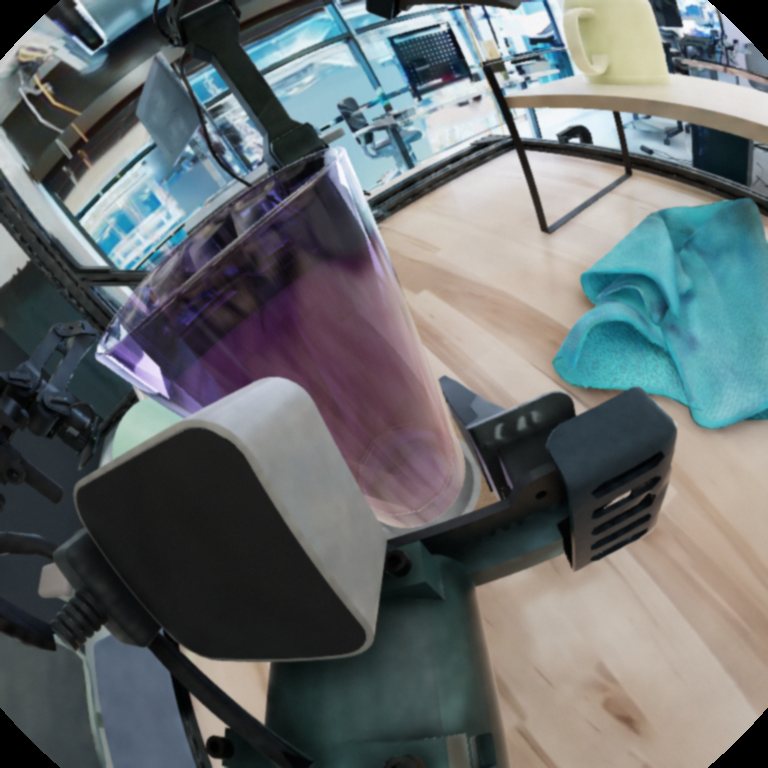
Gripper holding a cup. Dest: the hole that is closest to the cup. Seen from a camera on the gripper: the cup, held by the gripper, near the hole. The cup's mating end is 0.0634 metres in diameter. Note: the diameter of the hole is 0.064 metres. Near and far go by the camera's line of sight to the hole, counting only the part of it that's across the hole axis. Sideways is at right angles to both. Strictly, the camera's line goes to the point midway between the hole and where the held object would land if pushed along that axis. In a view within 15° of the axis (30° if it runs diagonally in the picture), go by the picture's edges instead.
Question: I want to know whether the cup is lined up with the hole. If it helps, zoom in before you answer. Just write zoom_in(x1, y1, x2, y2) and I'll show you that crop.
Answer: zoom_in(120, 120, 590, 590)
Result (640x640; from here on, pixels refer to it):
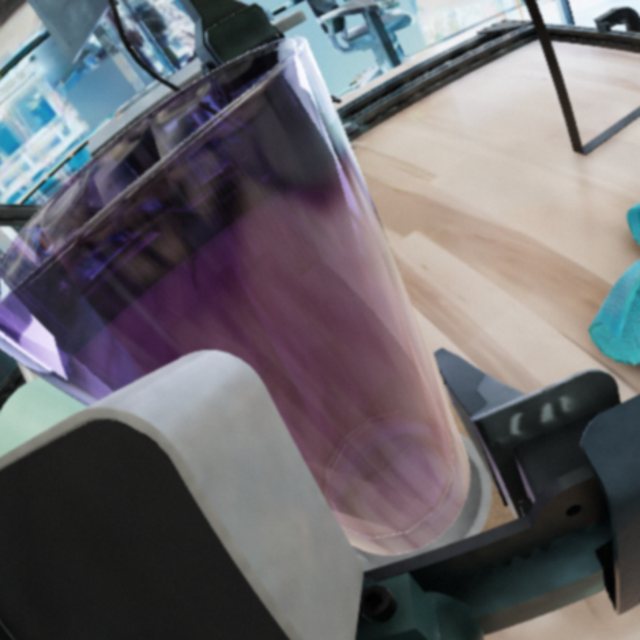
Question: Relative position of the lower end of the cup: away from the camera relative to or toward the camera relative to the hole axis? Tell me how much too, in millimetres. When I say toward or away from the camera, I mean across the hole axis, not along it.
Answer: 3.3 mm away
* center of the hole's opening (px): (407, 497)
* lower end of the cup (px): (398, 484)
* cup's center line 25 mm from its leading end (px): (374, 458)
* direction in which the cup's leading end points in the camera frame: [0.42, 0.59, 0.68]
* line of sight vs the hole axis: 29.8 deg
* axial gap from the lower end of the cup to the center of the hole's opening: 7.2 mm
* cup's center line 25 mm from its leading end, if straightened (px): (374, 458)
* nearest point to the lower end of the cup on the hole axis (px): (401, 491)
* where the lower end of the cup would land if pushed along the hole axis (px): (404, 491)
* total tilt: 0.3 deg
